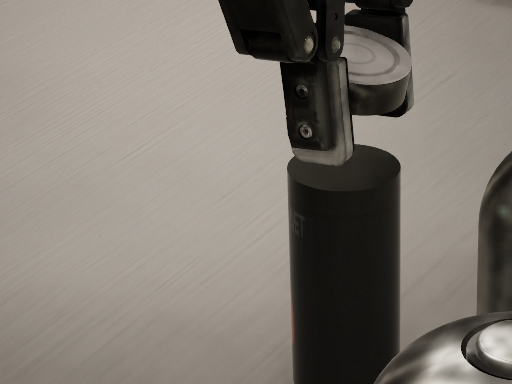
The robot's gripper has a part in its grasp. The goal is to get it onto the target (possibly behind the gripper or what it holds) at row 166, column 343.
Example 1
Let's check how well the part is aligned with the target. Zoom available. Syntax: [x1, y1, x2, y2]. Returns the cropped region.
[260, 30, 470, 240]
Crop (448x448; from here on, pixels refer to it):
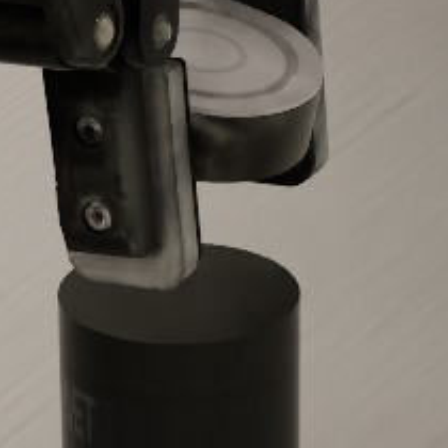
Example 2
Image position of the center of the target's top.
(178, 291)
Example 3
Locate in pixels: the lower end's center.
(186, 119)
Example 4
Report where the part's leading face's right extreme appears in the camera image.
(309, 137)
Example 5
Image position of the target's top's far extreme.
(178, 241)
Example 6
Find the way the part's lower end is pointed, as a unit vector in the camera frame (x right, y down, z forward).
[-0.15, 0.84, 0.53]
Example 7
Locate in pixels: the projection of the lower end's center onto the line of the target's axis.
(176, 117)
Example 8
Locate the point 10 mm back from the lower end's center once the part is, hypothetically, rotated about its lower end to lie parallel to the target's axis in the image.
(186, 61)
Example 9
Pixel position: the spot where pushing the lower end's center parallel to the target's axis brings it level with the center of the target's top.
(188, 292)
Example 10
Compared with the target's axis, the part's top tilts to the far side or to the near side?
near side
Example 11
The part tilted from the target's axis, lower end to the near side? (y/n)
no
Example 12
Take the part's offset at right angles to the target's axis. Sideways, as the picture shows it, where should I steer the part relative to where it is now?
Further left
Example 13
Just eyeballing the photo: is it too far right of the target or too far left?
It's too far right.
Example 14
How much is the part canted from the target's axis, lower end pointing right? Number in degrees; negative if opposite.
-11
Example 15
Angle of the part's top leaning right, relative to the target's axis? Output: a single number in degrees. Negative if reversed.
11
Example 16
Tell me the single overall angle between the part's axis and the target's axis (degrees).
12
